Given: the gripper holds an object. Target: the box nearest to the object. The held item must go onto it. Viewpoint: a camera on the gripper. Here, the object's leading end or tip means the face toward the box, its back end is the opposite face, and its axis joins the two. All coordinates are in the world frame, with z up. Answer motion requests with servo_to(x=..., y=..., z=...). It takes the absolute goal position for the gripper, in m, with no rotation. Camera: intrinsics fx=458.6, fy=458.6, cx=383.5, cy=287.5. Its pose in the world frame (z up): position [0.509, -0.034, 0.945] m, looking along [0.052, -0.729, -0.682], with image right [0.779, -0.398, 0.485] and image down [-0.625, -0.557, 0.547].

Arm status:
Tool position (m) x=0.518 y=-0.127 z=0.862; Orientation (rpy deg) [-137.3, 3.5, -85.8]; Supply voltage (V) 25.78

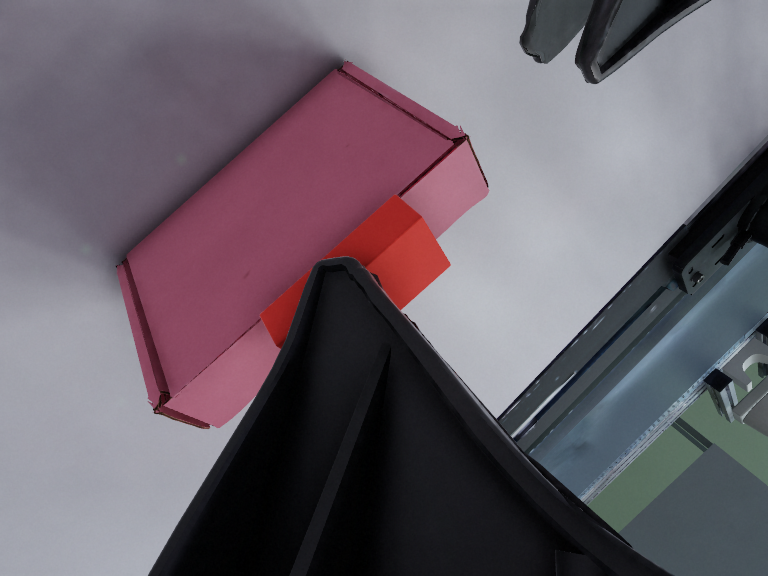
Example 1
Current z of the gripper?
0.862 m

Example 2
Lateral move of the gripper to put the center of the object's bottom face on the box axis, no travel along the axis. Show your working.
Now at x=0.518 y=-0.127 z=0.862
Move by x=-0.006 y=-0.010 z=0.000
x: 0.518 - 0.006 = 0.512
y: -0.127 - 0.010 = -0.137
z: 0.862 + 0.000 = 0.862
Answer: servo_to(x=0.512, y=-0.137, z=0.862)
